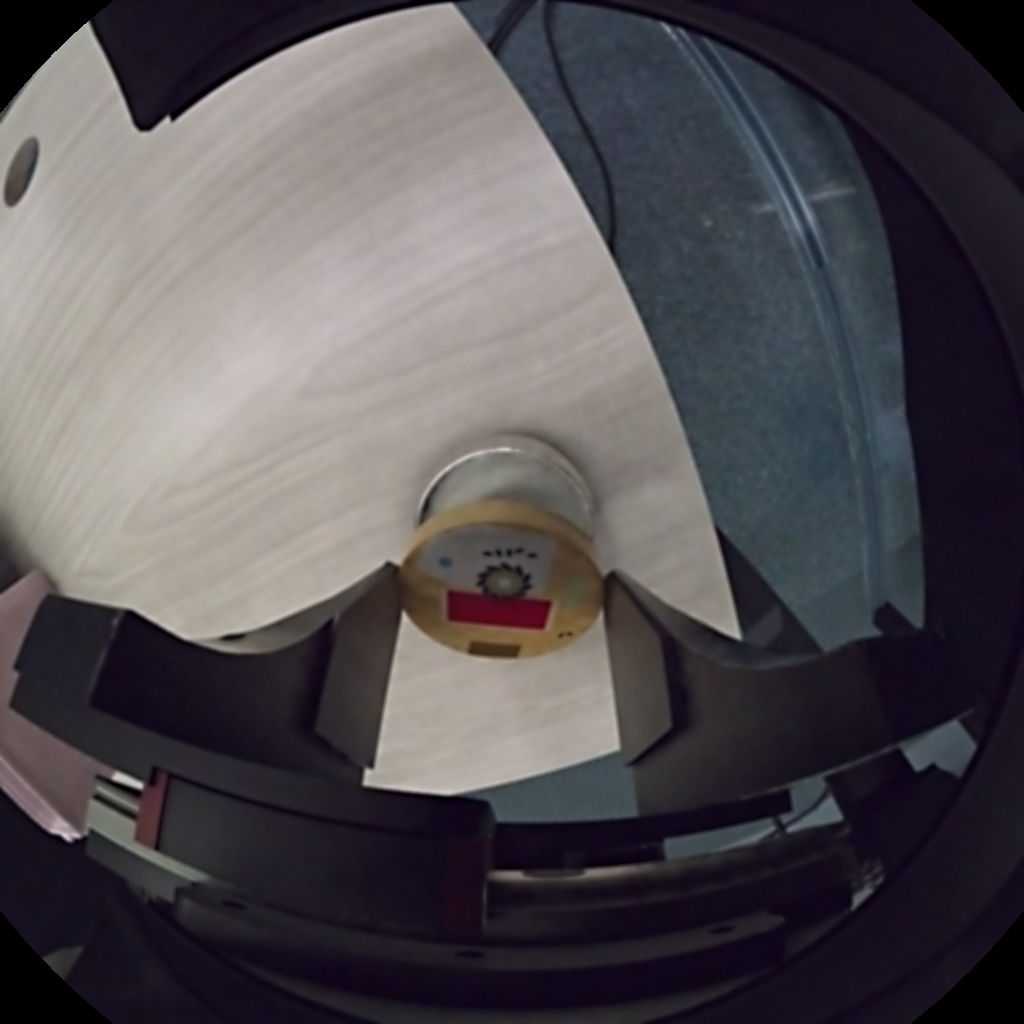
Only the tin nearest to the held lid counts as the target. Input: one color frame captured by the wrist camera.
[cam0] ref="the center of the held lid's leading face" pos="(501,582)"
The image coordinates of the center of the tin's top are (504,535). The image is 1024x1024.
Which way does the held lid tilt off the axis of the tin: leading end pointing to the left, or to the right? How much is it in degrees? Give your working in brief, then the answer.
Leading end at (501,582)
10 mm back along its center line: (499,604)
If it were straight, that would be at (500,598)
The difference has a component of 0.6 px to the left
At about 3.07 px/mm, that's 0.6 / 3.07 = 0.2 mm
Its rear end leans asin(0.2 / 10) = 1° that way, so its leading end points to the right
Answer: right, 1°

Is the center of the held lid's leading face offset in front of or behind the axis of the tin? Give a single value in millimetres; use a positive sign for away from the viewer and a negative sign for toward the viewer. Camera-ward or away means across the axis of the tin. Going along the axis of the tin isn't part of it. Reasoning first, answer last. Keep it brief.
Leading end at (501,582), tin at (504,535)
Gap along the axis ≈ 16.2 mm
Pushed straight on, it lands at (502,559)
Its miss has a component of 23.4 px away from the viewer
Scale that way ≈ 2.39 px/mm
Offset = 23.4 / 2.39 = 9.8 mm
Answer: 9.8

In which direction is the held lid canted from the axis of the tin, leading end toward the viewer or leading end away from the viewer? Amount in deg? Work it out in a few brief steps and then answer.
If it were straight, the held lid would be seen about 32° from end-on
It's seen about 47° from end-on
Its rear end leans 47 - 32 = 15° away from the viewer, so its leading end points toward the viewer
Answer: toward, 15°
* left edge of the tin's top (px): (413,531)
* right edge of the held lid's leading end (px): (601,586)
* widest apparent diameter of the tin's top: 181 px
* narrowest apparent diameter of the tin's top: 161 px
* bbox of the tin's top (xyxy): [413, 446, 594, 610]
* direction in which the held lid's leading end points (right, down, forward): [0.03, -0.61, 0.79]
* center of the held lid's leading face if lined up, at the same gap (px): (503,557)
